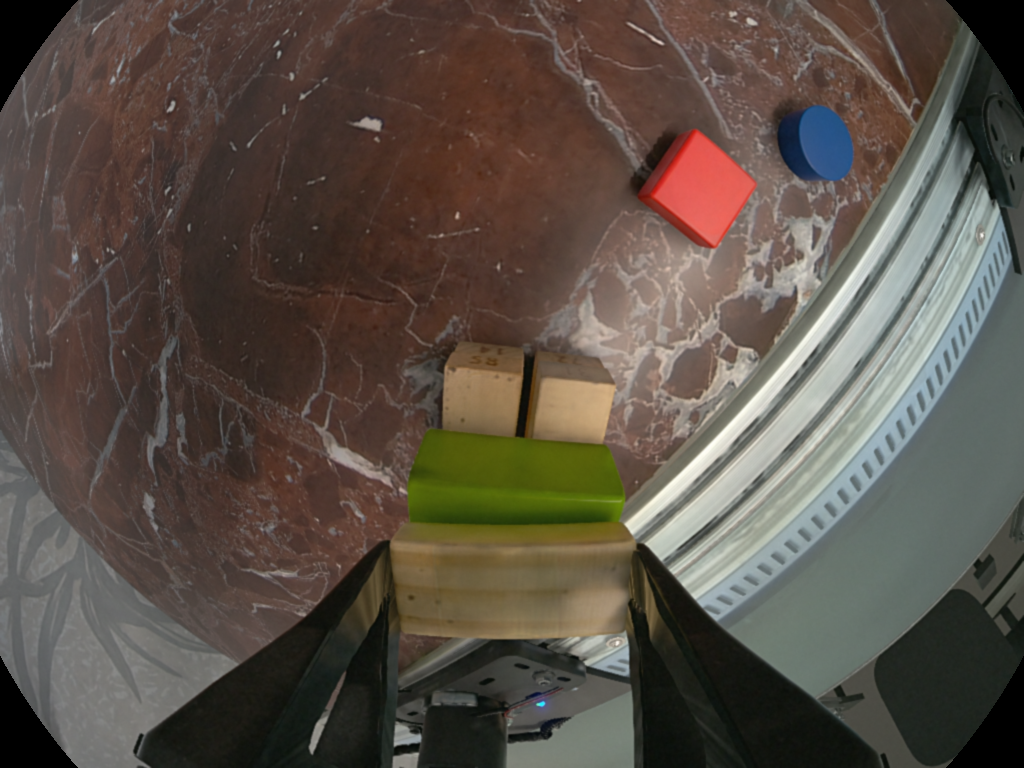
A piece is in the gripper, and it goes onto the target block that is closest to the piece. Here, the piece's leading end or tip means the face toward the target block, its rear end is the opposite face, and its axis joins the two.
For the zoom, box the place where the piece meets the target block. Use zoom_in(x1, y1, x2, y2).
zoom_in(340, 388, 720, 768)
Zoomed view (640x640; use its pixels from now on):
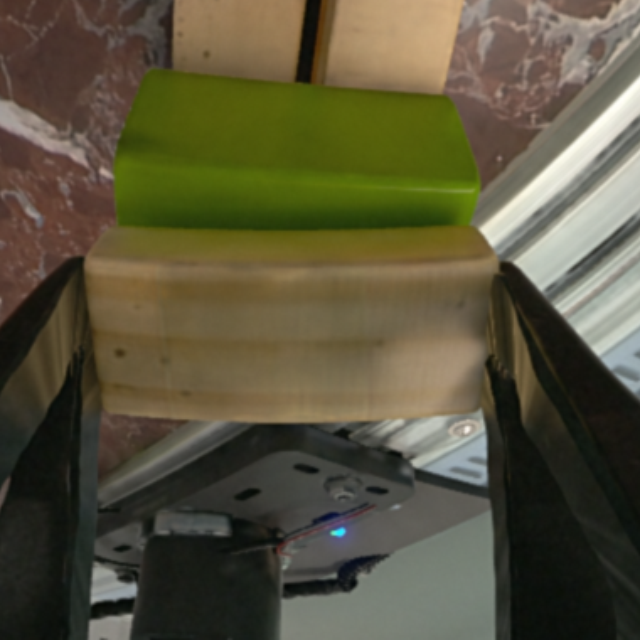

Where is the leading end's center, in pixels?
(292, 307)

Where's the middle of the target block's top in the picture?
(290, 242)

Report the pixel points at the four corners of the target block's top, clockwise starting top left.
(109, 153), (486, 187), (444, 306), (119, 279)

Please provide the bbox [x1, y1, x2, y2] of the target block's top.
[109, 153, 486, 306]

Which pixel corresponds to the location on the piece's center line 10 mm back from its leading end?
(291, 337)

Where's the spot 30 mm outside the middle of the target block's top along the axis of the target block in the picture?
(285, 389)

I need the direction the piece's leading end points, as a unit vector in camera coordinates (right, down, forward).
[0.02, -0.03, 1.00]

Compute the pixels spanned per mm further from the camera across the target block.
4.2

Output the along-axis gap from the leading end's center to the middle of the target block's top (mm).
9.0

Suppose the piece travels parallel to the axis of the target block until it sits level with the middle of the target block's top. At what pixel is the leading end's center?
(293, 268)

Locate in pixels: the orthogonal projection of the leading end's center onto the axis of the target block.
(289, 280)

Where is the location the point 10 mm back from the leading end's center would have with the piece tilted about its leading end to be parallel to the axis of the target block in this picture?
(291, 354)

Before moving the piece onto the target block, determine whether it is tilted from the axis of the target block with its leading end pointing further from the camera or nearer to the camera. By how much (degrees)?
21° further

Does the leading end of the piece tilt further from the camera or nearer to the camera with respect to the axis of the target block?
further

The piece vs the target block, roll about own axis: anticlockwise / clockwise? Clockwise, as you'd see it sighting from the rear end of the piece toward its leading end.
anticlockwise

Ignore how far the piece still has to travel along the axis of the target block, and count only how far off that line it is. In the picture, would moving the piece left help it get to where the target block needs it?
Yes

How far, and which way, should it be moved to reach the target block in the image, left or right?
0.7 mm left

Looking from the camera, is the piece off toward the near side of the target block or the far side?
Far side

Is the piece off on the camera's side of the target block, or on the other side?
the other side

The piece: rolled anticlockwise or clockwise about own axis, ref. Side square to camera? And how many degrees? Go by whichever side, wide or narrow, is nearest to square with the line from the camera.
2° anticlockwise

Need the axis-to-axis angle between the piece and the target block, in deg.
21
